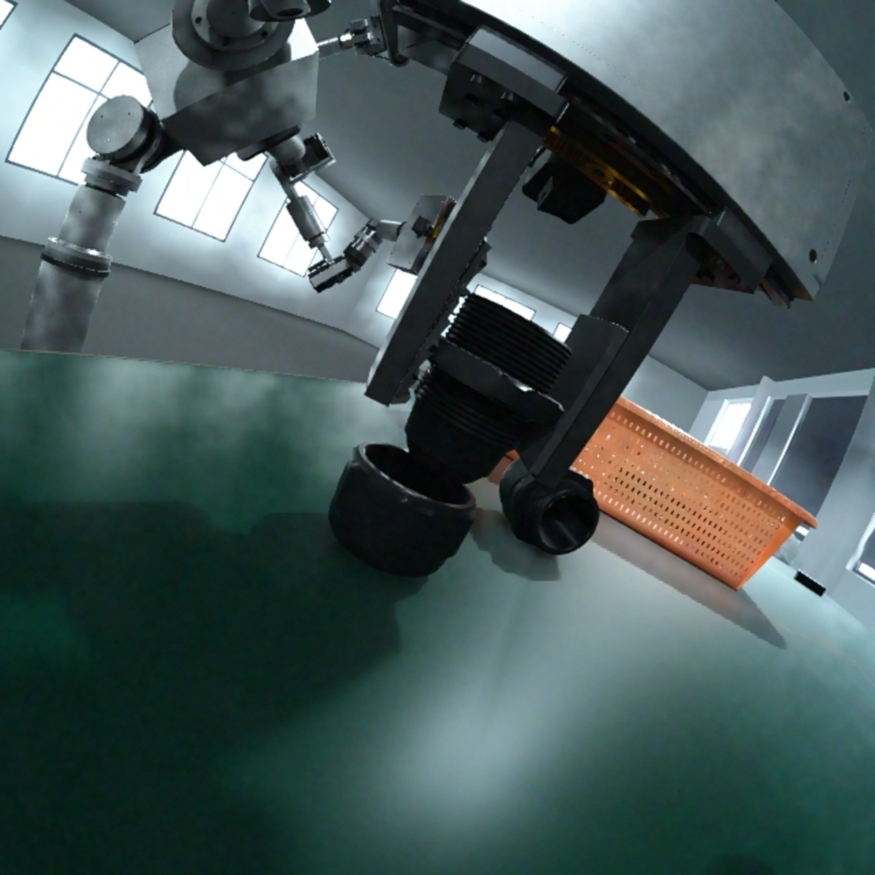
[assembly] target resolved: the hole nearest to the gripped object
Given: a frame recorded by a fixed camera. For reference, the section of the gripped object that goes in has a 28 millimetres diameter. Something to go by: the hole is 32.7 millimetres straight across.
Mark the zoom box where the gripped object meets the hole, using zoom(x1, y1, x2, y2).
zoom(270, 210, 640, 580)
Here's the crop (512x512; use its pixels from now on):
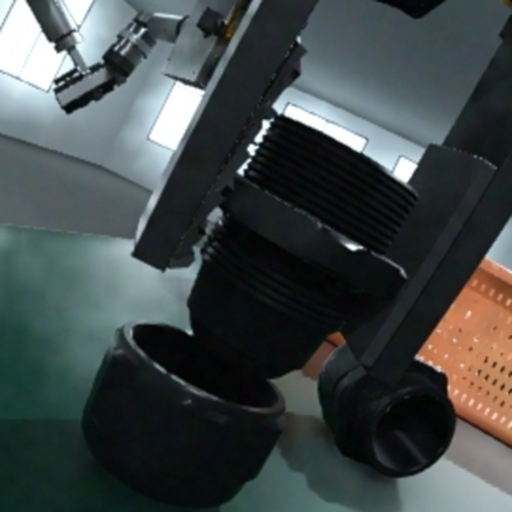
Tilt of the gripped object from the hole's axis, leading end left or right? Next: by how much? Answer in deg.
Left, 3°
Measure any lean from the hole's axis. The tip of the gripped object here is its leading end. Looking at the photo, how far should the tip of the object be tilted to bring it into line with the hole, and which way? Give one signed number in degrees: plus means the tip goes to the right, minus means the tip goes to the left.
3°
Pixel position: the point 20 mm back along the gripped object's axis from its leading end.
(283, 266)
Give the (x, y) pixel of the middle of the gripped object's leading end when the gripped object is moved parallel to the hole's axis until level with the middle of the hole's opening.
(223, 373)
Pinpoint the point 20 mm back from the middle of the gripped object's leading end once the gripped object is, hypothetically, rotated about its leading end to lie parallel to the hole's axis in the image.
(279, 264)
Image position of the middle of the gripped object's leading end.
(235, 351)
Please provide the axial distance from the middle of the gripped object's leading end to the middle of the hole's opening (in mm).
5.3 mm
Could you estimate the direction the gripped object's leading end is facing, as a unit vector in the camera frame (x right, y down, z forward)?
[-0.48, 0.85, 0.23]
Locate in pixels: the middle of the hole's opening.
(205, 363)
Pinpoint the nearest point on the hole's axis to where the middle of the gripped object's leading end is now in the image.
(216, 341)
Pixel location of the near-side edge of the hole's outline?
(192, 385)
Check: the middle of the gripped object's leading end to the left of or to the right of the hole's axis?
Right
